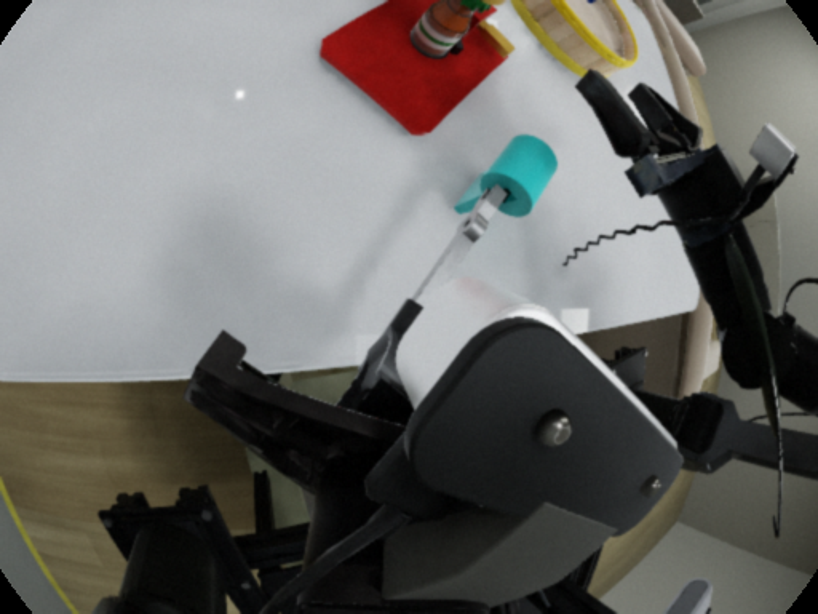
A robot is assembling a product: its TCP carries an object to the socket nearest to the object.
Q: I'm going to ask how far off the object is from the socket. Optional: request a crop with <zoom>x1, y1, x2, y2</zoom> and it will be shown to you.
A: <zoom>410, 110, 570, 270</zoom>
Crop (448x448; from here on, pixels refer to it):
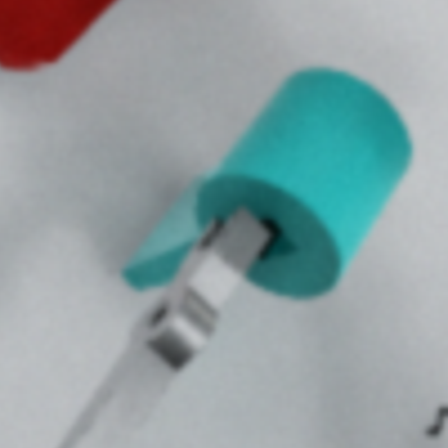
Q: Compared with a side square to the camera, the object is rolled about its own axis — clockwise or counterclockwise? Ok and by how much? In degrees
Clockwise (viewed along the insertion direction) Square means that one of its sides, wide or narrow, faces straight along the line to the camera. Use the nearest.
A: Hard to tell from this view: probably between 24° clockwise and 10° counterclockwise. A closer look or another angle would help.
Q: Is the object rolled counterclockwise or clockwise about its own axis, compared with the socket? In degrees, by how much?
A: Unclear from this view: somewhere between 8° clockwise and 26° counterclockwise. A closer look or another angle would help.
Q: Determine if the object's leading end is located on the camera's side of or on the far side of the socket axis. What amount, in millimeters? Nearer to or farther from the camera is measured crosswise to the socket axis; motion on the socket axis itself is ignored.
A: Camera's side, 2 mm
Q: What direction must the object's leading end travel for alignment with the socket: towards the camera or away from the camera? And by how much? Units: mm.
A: Away, 2 mm
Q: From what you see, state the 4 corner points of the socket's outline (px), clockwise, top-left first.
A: [233, 228], [270, 216], [298, 250], [261, 261]
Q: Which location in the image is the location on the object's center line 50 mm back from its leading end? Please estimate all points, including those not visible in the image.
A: [133, 387]
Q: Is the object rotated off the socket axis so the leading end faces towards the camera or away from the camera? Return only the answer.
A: Towards
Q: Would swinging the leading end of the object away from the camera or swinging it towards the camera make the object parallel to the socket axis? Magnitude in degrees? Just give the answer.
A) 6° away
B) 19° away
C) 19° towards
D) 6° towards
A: A
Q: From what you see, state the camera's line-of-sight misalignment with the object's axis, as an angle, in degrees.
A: 60°
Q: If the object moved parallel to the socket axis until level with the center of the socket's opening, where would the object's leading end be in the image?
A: [247, 219]
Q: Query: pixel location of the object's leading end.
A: [242, 225]
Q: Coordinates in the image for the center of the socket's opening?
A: [265, 239]
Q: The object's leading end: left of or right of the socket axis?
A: Left
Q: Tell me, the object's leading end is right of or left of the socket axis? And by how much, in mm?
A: Left, 6 mm
